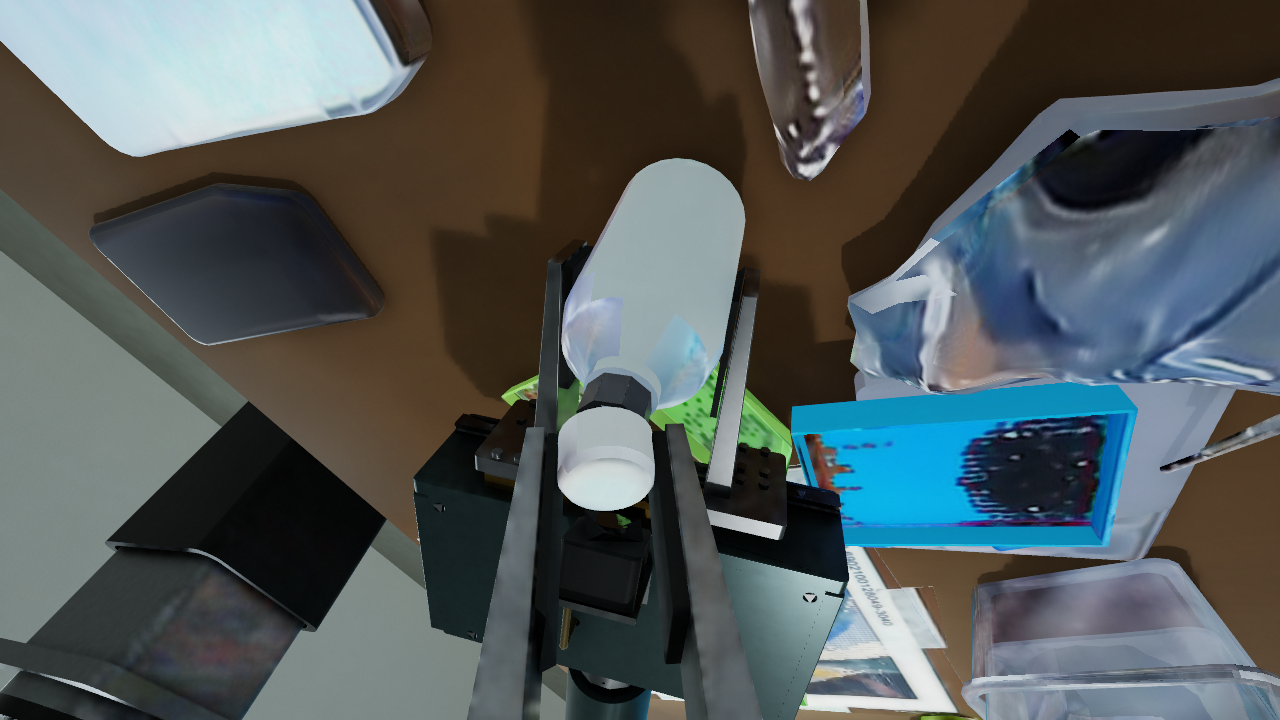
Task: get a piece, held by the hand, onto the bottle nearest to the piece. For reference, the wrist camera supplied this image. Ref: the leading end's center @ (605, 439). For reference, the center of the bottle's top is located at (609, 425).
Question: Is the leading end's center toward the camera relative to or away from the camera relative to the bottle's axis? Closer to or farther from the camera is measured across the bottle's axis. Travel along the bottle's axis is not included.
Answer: away
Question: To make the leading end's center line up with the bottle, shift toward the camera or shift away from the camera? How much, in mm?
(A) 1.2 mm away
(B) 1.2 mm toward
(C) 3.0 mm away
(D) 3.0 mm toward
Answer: B
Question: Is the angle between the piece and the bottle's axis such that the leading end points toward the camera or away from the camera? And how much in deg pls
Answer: 6° away
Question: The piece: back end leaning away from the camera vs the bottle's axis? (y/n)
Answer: no
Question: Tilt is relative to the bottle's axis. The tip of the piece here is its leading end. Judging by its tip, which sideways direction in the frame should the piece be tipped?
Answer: Right
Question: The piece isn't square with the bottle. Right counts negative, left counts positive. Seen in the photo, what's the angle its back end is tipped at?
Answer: -17°
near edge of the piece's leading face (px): (615, 407)
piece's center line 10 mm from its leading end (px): (607, 474)
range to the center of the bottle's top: 13.2 cm
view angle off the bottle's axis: 52°
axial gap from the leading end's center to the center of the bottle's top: 3.4 mm
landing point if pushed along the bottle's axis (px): (609, 428)
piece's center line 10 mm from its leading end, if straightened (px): (593, 474)
